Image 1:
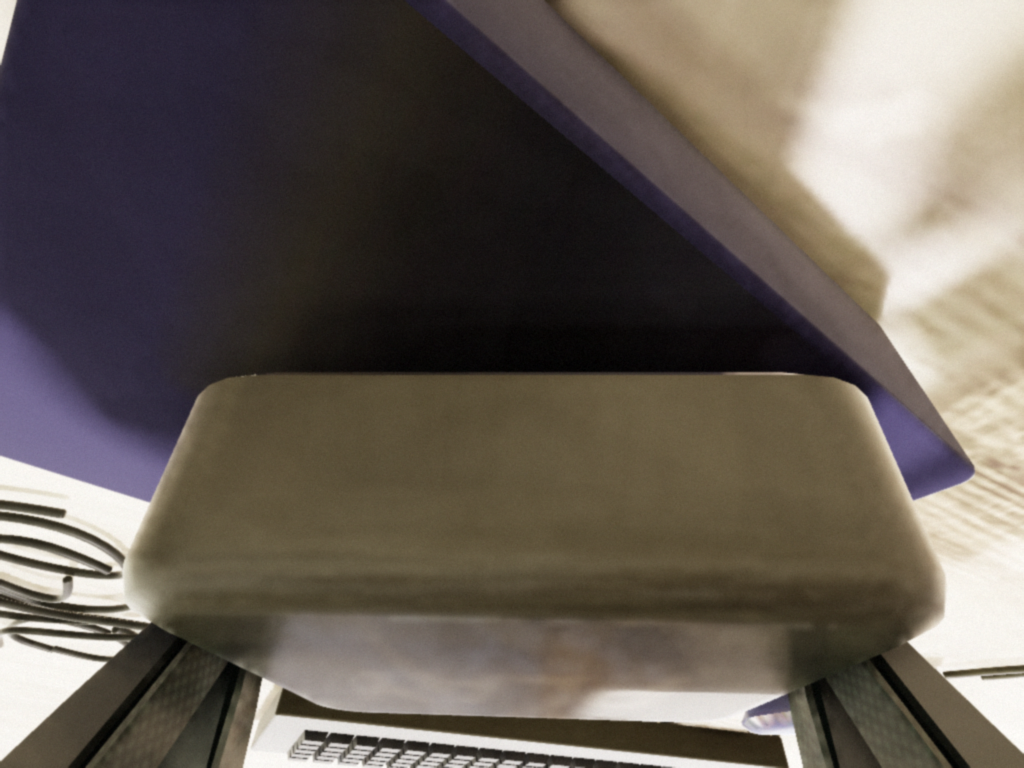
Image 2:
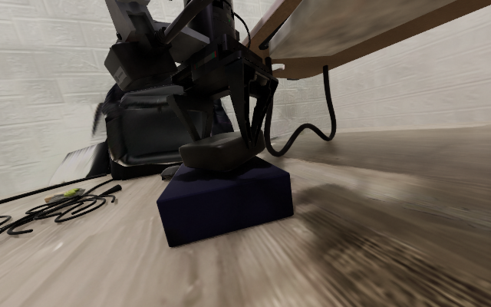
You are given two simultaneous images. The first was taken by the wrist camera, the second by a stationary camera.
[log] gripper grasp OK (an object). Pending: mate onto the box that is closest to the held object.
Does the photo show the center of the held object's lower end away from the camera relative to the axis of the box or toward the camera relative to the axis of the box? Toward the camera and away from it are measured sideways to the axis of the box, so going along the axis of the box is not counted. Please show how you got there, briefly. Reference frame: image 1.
Image 1: leading end at (525, 503), box at (438, 453)
Image 2: leading end at (226, 158), box at (218, 166)
Let g be the gap along the axis, d the offset away from image 1's camera, and s the offset to the right in image 1
s ≈ 17.3 mm
In image 1 it looks 6.4 mm out along the axis: 0.81 g + 0.58 d - 0.06 s = 6.4
In image 2 it looks 12.2 mm across the axis (right is positive): -0.84 d + 0.54 s = 12.2
Solving: g = 11.6 mm, d = -3.4 mm
Answer: Toward

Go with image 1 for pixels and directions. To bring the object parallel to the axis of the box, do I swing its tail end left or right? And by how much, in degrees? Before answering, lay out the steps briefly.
Leading end at (525, 503)
20 mm back along its center line: (524, 620)
If it were straight, that would be at (522, 616)
The difference has a component of 2.9 px right
At about 6.41 px/mm, that's 2.9 / 6.41 = 0.5 mm
Its tail end leans asin(0.5 / 20) = 1° that way, so its leading end points left
Answer: Left, 1°

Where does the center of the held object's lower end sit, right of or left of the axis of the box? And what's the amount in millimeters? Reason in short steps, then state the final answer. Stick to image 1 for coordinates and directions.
Leading end at (525, 503), box at (438, 453)
Gap along the axis ≈ 11.5 mm
Pushed straight on, it lands at (527, 451)
Its miss has a component of 88.4 px right
Scale that way ≈ 5.1 px/mm
Offset = 88.4 / 5.1 = 17.3 mm
Answer: Right, 17.3 mm
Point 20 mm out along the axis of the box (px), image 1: (422, 547)
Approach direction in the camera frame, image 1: [0.04, -0.72, 0.70]
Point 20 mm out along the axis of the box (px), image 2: (215, 152)
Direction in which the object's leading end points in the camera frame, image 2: [0.20, 0.94, 0.26]
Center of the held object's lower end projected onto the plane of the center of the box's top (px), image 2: (227, 166)

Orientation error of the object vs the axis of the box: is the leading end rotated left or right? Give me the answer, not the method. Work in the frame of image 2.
Right

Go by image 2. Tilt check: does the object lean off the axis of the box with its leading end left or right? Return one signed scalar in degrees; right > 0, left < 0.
4

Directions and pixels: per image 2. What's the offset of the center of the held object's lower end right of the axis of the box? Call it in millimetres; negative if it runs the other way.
12.6

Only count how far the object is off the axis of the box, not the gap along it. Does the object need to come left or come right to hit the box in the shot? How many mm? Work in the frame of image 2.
Left, 12.6 mm
